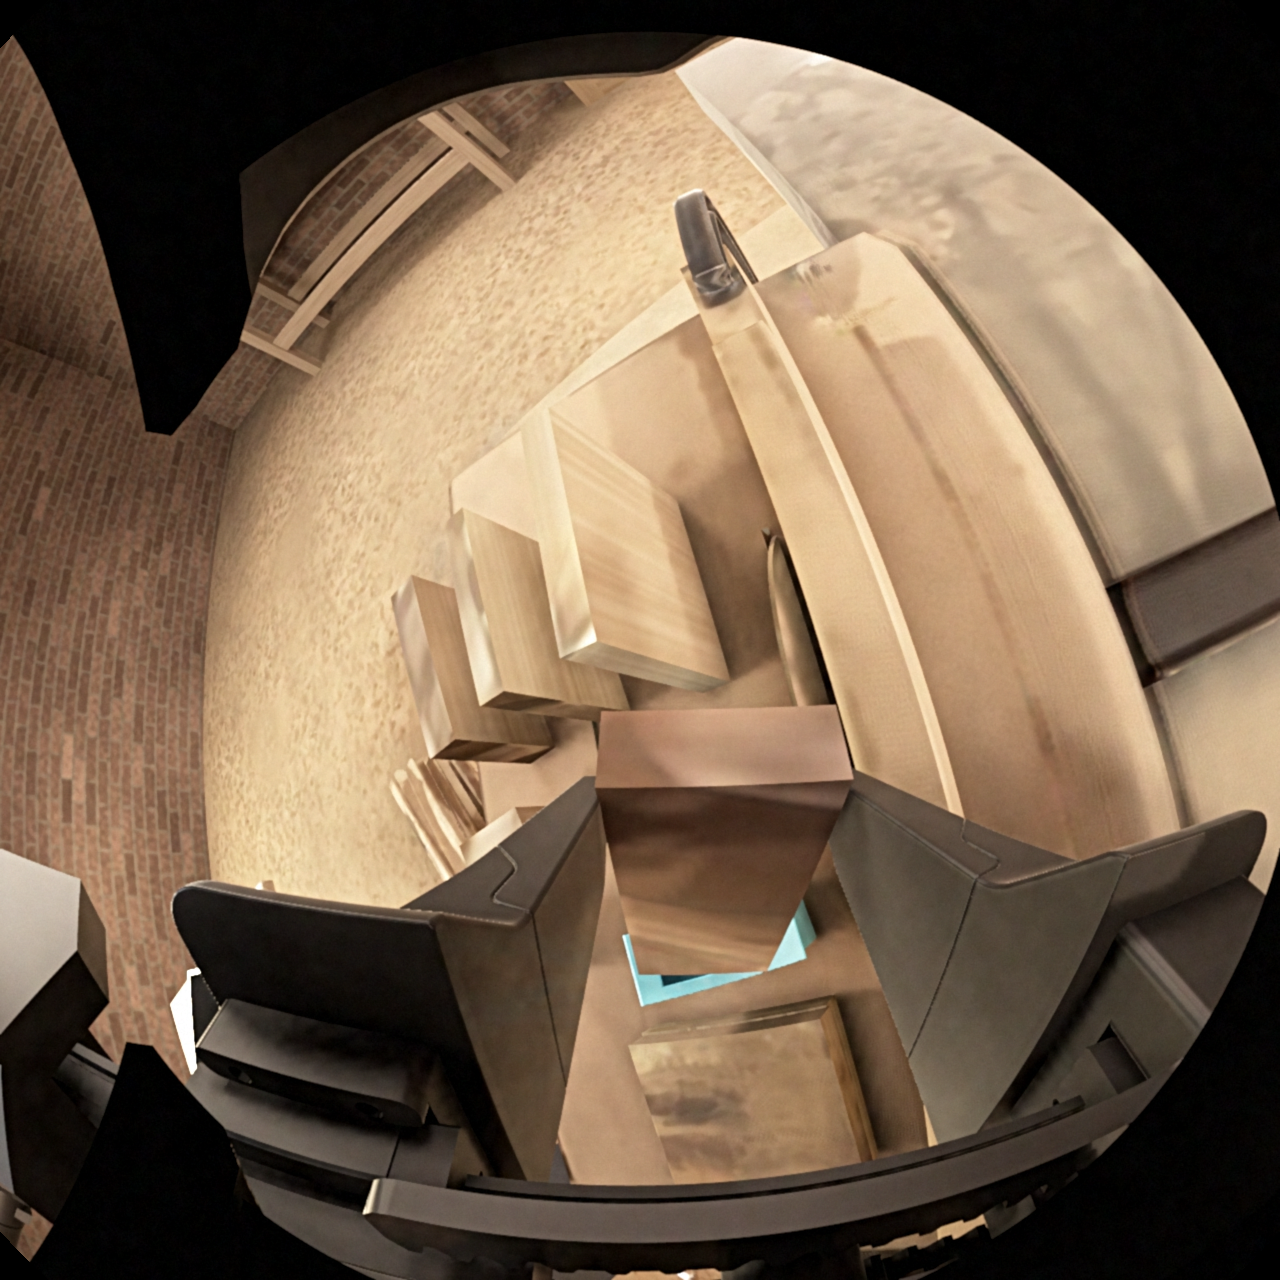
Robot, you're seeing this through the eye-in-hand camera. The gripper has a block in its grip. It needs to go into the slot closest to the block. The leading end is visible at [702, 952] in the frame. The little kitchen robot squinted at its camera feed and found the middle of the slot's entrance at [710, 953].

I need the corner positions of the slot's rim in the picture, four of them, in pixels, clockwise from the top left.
[650, 947], [757, 917], [769, 957], [662, 988]
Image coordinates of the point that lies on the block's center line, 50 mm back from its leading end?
[708, 898]
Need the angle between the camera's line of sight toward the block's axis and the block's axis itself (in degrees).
17 deg
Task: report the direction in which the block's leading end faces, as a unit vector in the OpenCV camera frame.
[0.06, 0.72, 0.69]
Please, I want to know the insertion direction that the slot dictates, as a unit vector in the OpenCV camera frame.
[0.09, 0.49, 0.87]
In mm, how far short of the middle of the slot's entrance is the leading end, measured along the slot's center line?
Hard to tell when looking along the axis: probably 12 to 37 mm. A look from the side would settle it.
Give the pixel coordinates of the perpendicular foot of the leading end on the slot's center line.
[713, 954]
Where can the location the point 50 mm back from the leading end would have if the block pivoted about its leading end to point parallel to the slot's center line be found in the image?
[705, 952]
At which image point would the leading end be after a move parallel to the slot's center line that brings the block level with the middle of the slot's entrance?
[701, 951]
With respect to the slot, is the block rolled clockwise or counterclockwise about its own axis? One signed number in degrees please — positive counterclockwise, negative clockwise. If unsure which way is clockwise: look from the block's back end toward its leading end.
-15
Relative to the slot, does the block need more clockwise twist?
No.
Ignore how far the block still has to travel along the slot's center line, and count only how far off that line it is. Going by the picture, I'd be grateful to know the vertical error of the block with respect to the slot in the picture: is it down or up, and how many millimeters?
Up, 1 mm
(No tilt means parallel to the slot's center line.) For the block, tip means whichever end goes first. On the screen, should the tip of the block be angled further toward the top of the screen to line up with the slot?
Yes
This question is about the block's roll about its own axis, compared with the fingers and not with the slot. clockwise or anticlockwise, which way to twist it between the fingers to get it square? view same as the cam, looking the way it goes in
anticlockwise
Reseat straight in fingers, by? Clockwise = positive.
-2°
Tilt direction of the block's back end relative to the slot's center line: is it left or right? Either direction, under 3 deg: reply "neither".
neither
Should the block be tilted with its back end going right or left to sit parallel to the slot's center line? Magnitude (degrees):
left, 1 deg
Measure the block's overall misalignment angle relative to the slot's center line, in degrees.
17 deg
